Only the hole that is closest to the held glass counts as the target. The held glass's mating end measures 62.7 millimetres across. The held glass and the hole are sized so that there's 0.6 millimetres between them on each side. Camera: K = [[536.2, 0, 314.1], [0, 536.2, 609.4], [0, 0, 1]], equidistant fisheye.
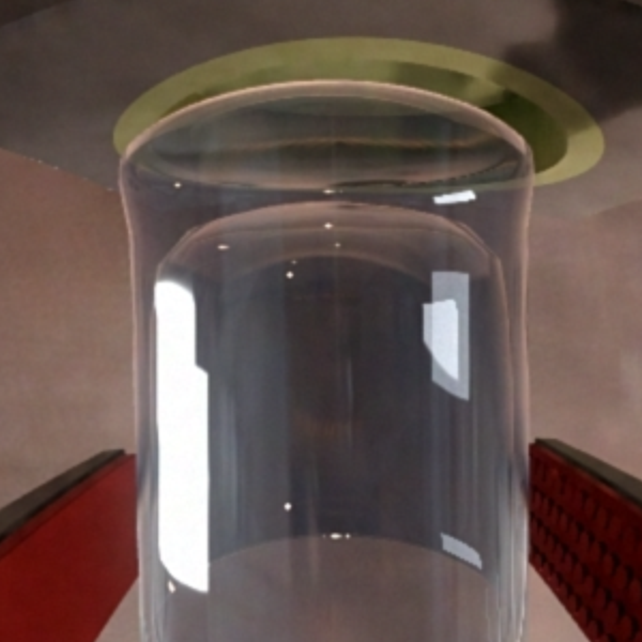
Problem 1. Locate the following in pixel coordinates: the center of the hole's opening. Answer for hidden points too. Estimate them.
(358, 143)
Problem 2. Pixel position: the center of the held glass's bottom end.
(326, 150)
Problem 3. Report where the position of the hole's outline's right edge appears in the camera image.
(554, 165)
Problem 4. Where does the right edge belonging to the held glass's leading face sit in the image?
(521, 164)
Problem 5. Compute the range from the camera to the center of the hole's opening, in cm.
9.5 cm
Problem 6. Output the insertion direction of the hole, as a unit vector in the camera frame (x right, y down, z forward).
[-0.01, -0.86, -0.51]
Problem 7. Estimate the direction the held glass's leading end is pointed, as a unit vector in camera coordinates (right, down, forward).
[-0.02, -0.85, -0.52]
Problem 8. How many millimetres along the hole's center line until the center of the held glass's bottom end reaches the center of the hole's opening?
2 mm
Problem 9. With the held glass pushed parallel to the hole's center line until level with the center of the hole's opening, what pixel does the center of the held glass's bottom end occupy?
(326, 141)
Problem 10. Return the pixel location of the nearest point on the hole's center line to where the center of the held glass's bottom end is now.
(359, 152)
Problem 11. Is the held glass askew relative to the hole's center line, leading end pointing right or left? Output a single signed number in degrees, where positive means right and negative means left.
-0.9
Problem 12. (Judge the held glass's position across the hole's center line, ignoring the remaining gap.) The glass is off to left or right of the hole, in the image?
Left
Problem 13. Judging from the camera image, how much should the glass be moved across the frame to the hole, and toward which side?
5 mm toward the right
